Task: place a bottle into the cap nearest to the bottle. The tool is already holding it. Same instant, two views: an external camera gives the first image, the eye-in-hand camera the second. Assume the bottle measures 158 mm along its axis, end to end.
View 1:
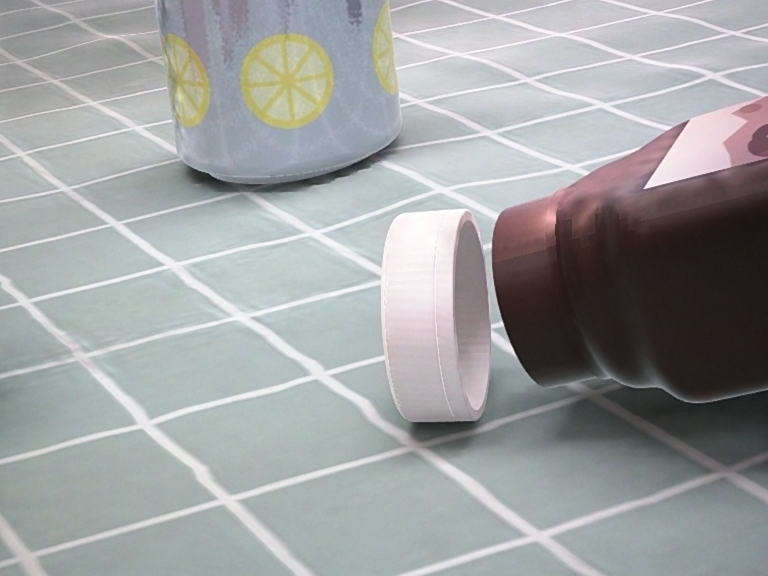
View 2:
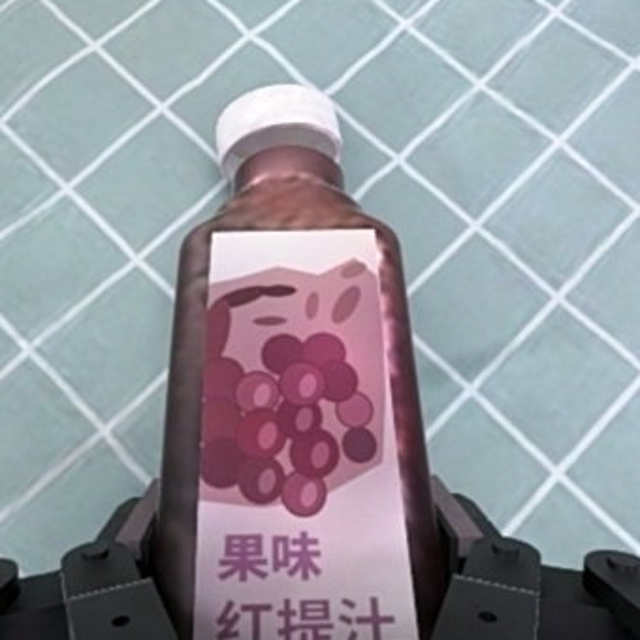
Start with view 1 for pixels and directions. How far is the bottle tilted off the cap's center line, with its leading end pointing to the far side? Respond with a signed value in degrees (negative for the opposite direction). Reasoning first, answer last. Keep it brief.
If it were straight, the bottle would be seen about 81° from end-on
It's seen about 69° from end-on
Its rear end leans 81 - 69 = 12° to the near side, so its leading end points to the far side
So: 12
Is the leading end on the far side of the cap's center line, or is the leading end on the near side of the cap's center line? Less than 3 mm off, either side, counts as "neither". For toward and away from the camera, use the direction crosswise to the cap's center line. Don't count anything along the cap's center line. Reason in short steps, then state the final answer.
View 1: leading end at x=530, y=297, cap at x=472, y=314
View 2: leading end at x=288, y=188, cap at x=281, y=161
Let g be the gap along the axis, d the offset away from view 1's camera, and s the offset downward in view 1
s ≈ -3.0 mm
In view 1 it looks 11.3 mm out along the axis: 0.98 g + 0.18 d = 11.3
In view 2 it looks 0.7 mm across the axis (right is positive): 0.9 d - 0.44 s = 0.7
Solving: g = 11.7 mm, d = -0.7 mm
So: neither
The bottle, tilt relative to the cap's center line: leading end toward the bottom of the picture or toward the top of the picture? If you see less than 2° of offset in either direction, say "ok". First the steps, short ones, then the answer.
Leading end at x=530, y=297
30 mm back along its center line: x=678, y=262
If it were straight, that would be at x=689, y=290
The difference has a component of 28.4 px toward the top of the picture
At about 5.36 px/mm, that's 28.4 / 5.36 = 5.3 mm
Its rear end leans asin(5.3 / 30) = 10° that way, so its leading end points toward the bottom of the picture
So: Down
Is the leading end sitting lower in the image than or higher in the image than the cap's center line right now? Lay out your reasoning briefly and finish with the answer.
Leading end at x=530, y=297, cap at x=472, y=314
Gap along the axis ≈ 11.6 mm
Pushed straight in, it lands at x=471, y=299
Its miss has a component of 15.4 px toward the top of the picture
Scale that way ≈ 5.2 px/mm
Offset = 15.4 / 5.2 = 3.0 mm
So: Higher
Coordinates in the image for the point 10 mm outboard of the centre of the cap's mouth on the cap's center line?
x=523, y=312
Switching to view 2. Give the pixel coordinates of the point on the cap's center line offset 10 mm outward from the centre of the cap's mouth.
x=286, y=188
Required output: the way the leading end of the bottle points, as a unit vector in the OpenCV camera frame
[-0.02, -0.89, 0.46]
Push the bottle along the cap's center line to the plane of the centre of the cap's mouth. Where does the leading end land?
x=283, y=156
